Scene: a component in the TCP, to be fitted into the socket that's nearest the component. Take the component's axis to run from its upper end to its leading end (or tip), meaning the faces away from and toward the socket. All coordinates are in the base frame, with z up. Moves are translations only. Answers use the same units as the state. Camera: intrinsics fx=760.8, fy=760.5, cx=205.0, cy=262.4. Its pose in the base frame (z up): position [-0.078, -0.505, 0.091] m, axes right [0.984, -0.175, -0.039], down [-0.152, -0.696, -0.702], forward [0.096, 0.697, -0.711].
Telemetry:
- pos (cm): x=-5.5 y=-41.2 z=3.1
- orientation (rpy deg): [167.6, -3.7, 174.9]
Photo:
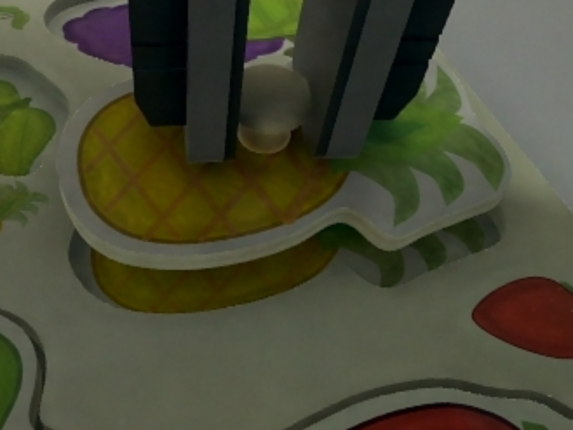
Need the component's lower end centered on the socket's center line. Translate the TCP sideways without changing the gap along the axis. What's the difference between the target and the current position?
x=0.0 y=0.0 z=0.0
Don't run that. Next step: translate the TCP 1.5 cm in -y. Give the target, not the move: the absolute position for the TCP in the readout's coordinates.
x=-5.5 y=-42.7 z=3.1
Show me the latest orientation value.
[167.6, -3.7, 174.9]
